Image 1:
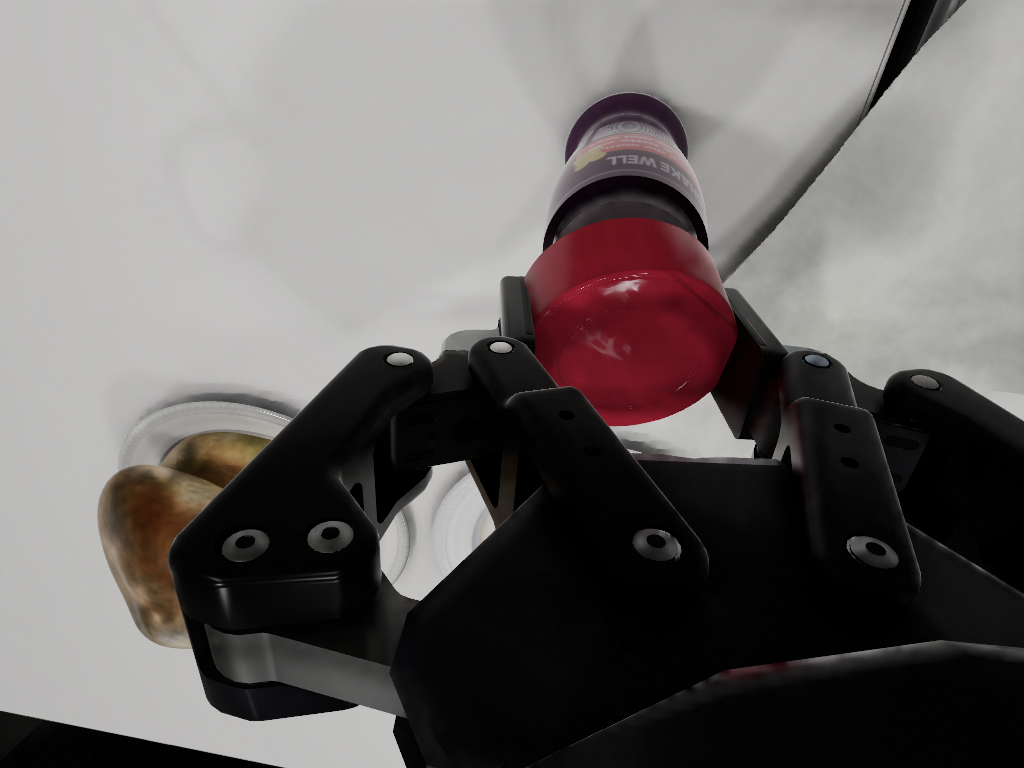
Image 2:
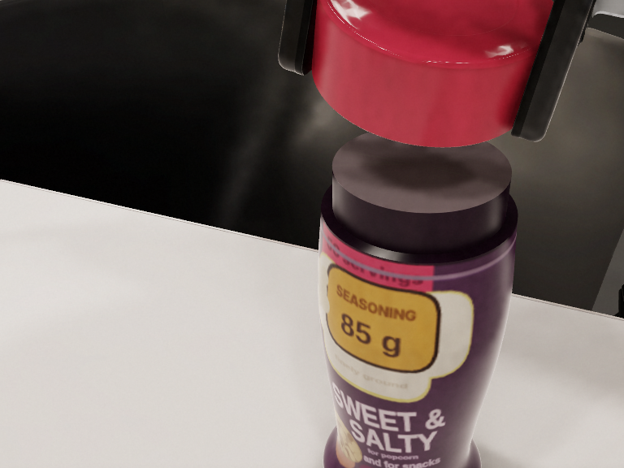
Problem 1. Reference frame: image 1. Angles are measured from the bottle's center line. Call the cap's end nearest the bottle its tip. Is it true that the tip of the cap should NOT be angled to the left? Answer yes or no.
yes
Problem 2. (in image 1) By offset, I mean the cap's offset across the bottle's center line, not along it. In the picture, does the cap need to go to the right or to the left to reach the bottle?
It needs to go to the right.
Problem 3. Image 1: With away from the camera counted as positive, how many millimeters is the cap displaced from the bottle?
-2.7 mm
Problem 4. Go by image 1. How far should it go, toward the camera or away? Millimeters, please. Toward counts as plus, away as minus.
-2.7 mm
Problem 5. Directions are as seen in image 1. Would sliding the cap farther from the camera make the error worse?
No
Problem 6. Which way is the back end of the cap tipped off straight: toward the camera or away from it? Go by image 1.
The back end is tipped away from the camera.
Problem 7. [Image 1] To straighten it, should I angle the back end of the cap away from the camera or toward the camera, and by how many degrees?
Toward the camera, 12 degrees
